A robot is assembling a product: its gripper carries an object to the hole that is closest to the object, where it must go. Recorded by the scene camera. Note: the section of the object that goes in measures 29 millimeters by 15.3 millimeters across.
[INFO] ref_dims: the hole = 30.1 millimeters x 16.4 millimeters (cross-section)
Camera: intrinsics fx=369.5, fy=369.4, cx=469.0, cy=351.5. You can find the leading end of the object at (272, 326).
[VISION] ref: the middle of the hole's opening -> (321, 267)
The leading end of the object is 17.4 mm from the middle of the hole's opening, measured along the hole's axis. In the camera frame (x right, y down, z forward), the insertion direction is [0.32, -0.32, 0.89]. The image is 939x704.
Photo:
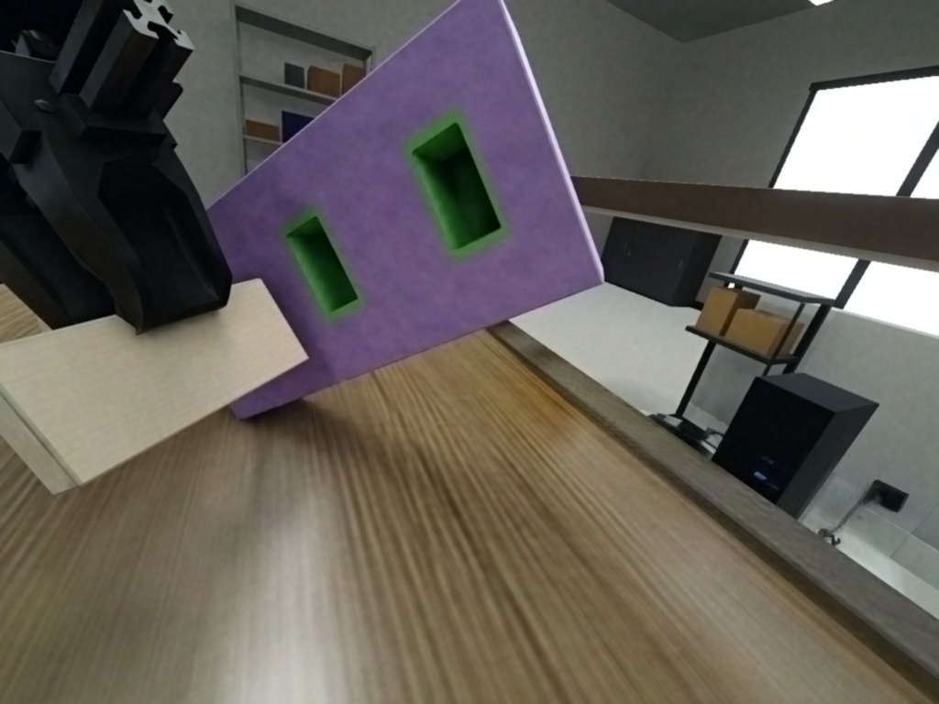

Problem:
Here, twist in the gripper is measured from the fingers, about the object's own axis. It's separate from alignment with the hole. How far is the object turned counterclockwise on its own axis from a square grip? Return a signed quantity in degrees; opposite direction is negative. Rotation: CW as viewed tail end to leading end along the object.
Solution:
-2
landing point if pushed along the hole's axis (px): (309, 314)

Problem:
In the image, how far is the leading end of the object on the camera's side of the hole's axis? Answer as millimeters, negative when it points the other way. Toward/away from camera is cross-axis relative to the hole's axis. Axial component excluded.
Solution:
-12

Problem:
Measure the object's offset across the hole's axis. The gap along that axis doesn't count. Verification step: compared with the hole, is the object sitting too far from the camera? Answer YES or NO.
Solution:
YES

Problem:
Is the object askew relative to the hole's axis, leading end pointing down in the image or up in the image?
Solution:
up

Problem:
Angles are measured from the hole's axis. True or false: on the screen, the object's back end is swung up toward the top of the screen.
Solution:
False
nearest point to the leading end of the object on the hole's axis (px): (283, 274)

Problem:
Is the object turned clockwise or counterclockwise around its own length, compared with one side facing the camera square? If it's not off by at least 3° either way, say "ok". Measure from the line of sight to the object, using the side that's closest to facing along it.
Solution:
counterclockwise

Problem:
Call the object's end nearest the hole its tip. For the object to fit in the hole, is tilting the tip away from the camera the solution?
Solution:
Yes

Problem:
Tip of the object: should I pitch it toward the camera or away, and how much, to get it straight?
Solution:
Away, 2°
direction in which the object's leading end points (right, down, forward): [0.33, -0.38, 0.86]

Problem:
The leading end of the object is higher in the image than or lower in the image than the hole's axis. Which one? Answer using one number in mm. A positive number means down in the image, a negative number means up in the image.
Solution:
15

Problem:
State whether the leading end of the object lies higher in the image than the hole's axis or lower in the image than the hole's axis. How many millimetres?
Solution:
lower, 15 mm
